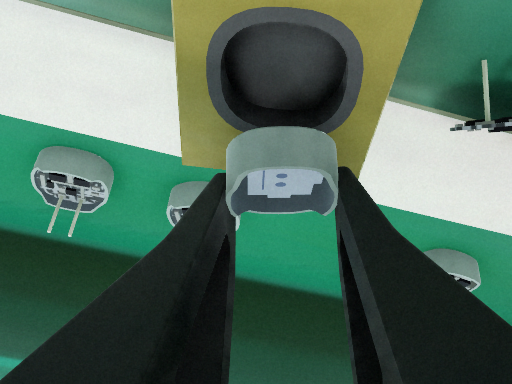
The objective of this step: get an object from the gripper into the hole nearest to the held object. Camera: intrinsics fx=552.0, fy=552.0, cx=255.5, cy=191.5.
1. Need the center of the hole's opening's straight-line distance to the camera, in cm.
12.9 cm

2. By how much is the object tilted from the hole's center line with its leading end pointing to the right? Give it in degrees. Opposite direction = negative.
-6

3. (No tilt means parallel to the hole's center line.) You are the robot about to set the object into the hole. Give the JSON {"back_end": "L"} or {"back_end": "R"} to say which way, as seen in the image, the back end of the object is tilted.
{"back_end": "R"}

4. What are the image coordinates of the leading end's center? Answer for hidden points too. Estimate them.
(280, 154)

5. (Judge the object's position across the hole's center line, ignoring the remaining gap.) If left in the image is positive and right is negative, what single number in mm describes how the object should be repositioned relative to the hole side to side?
+1 mm

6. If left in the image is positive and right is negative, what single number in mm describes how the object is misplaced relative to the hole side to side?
-1 mm

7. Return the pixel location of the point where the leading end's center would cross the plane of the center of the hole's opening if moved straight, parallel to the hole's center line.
(283, 116)

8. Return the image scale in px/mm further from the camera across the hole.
3.3

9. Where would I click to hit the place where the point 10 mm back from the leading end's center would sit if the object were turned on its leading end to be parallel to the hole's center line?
(277, 189)

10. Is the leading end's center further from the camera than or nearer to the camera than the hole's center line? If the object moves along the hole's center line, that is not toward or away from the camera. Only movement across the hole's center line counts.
further

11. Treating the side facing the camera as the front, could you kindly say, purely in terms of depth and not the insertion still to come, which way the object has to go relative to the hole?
Toward the front

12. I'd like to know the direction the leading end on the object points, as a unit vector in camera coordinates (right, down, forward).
[-0.01, -0.93, 0.37]

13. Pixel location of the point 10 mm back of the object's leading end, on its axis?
(281, 194)

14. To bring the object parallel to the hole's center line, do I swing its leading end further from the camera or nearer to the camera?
further

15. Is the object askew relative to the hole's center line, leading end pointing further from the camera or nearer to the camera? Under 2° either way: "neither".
nearer
